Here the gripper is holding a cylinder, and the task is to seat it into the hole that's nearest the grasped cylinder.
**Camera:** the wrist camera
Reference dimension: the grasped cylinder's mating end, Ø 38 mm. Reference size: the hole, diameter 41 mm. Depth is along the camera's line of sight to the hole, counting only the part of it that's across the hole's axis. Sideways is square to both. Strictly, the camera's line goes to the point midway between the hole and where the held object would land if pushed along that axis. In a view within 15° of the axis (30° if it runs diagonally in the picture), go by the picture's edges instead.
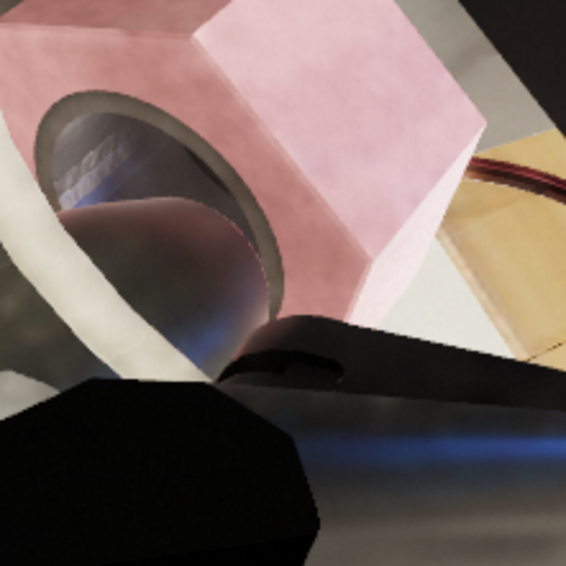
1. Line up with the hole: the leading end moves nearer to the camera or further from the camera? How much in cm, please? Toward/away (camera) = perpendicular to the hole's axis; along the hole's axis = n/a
1.78 cm further
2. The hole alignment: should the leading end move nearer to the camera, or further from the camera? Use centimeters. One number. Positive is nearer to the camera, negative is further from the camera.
-1.78
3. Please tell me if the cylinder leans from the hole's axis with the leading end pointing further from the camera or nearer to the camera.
Further
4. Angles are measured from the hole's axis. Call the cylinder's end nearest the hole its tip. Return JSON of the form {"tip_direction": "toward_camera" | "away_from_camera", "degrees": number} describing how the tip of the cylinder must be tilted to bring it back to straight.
{"tip_direction": "toward_camera", "degrees": 16}
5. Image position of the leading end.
(195, 279)
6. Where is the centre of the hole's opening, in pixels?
(153, 224)
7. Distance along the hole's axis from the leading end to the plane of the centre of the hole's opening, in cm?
1.38 cm
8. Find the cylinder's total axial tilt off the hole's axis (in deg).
17
